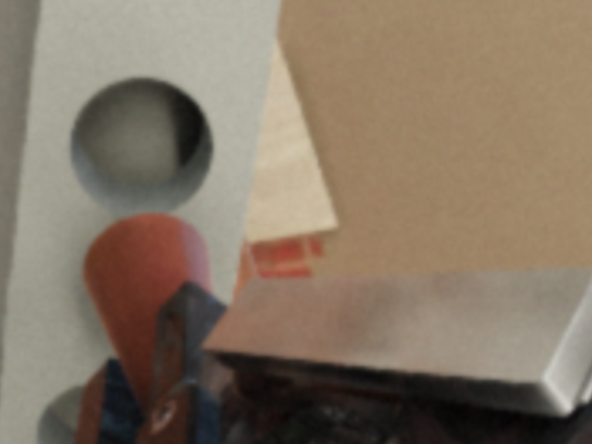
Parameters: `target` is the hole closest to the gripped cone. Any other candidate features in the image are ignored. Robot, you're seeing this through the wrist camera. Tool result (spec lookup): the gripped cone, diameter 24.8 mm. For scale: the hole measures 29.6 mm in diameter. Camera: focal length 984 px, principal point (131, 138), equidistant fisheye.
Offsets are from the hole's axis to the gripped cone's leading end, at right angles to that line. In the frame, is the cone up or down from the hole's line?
It's down from the line in the frame.
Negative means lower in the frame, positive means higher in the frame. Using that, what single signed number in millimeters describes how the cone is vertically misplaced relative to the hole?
-19.0 mm
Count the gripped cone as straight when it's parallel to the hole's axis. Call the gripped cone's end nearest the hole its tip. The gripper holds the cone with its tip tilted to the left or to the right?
The tip is tilted to the left.
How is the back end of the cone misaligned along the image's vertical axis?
Tilted down
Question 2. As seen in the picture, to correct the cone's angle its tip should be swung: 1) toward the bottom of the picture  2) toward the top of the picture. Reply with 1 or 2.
1
